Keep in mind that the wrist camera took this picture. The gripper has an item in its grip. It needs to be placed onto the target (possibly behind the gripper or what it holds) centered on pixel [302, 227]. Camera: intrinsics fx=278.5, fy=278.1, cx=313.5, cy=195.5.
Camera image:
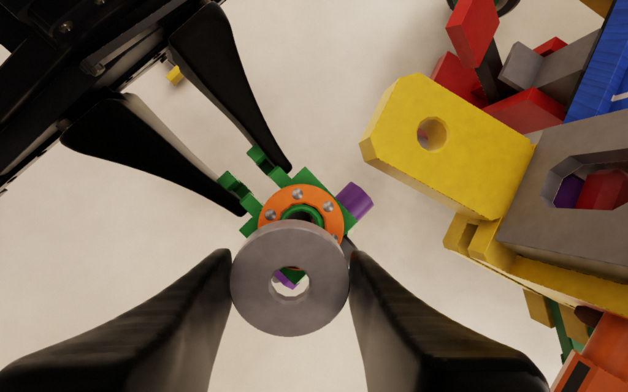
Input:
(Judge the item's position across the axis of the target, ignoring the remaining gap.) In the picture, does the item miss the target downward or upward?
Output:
It misses downward in the picture.

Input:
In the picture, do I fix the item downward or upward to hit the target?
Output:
Fix it upward in the picture.

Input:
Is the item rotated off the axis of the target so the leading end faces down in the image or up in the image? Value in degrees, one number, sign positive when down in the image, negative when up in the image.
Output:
-13

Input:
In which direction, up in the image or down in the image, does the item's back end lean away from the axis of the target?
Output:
down

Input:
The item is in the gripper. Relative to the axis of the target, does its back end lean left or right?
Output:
left
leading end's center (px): [290, 272]
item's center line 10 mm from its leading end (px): [290, 284]
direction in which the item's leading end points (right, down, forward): [-0.06, -0.21, 0.98]
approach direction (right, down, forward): [-0.14, 0.01, 0.99]

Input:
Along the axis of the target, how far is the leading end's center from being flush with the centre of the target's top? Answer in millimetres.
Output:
Hard to tell when looking along the axis: probably 6 to 20 mm. A look from the side would settle it.
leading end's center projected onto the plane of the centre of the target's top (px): [289, 267]
